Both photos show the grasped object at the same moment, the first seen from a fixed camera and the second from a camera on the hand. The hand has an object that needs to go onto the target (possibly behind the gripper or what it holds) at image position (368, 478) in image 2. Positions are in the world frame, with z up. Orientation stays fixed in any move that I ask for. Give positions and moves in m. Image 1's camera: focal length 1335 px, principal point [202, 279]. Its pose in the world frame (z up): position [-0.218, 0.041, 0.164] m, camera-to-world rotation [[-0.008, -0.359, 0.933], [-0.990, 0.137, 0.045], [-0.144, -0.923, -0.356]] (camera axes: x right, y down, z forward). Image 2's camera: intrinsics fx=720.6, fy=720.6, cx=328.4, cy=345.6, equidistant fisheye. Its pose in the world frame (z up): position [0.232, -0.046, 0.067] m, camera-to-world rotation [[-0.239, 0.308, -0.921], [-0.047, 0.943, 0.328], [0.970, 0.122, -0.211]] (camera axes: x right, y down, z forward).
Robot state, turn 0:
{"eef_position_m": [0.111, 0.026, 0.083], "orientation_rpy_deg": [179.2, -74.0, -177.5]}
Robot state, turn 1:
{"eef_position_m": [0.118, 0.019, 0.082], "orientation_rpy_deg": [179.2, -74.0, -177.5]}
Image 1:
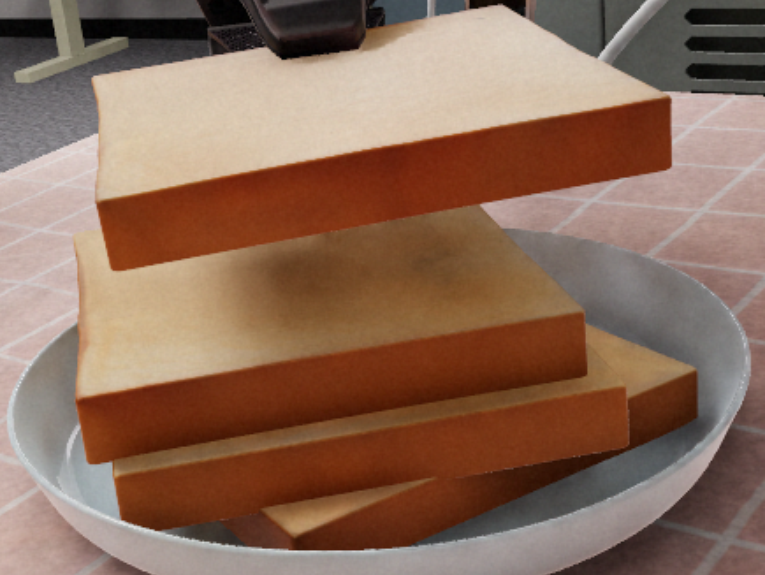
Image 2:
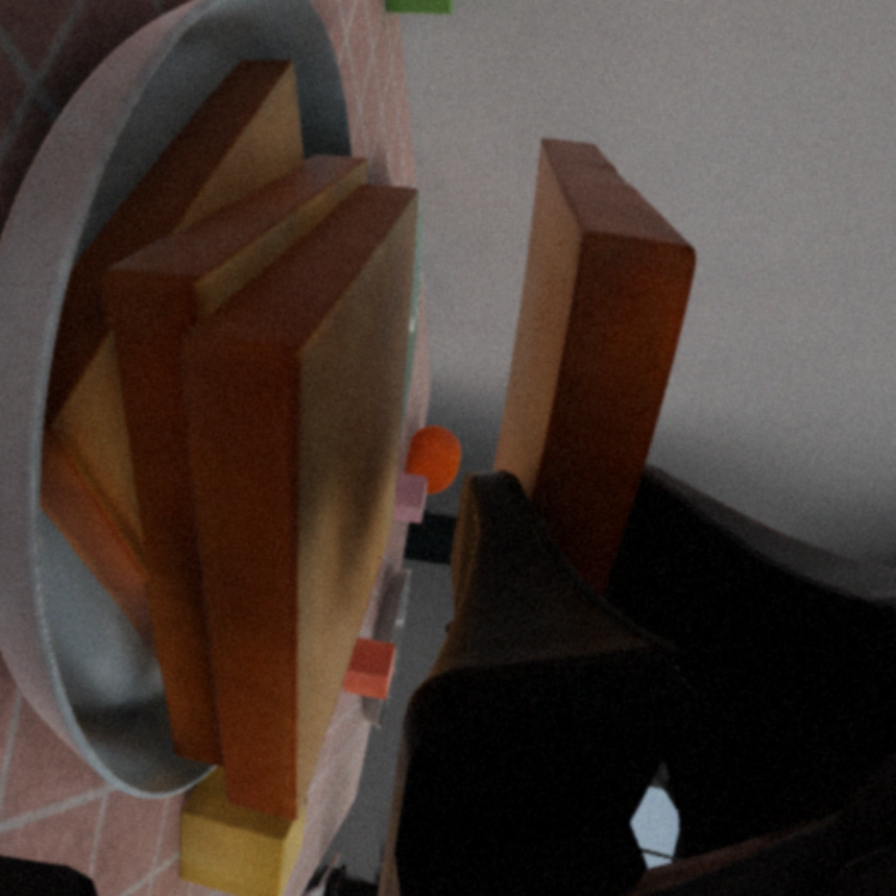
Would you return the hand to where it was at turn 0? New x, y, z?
[0.111, 0.026, 0.083]
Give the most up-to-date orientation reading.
[179.2, -74.0, -177.5]
